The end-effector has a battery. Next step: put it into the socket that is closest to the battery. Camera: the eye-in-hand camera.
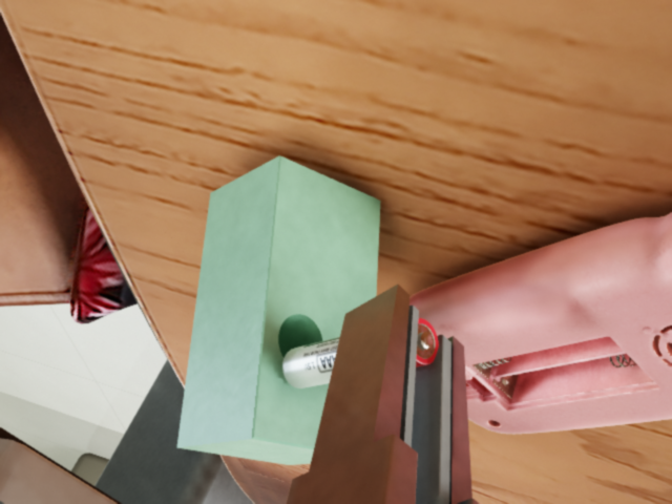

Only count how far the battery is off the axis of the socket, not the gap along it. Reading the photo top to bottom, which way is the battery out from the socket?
Toward the bottom

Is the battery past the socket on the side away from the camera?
No

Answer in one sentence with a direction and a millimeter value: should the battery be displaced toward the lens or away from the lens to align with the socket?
It should be displaced 4.2 mm away from the lens.

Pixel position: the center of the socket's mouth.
[301, 342]

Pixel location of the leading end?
[297, 368]

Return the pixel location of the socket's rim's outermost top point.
[295, 314]

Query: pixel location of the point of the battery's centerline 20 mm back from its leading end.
[350, 356]

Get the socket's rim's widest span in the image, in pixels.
57

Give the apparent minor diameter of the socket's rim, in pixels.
44

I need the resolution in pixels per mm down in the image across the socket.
3.9

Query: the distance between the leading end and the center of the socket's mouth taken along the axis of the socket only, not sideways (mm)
1.3

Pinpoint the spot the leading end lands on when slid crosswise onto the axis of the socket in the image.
[304, 341]

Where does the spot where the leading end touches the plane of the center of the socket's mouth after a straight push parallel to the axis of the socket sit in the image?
[294, 369]
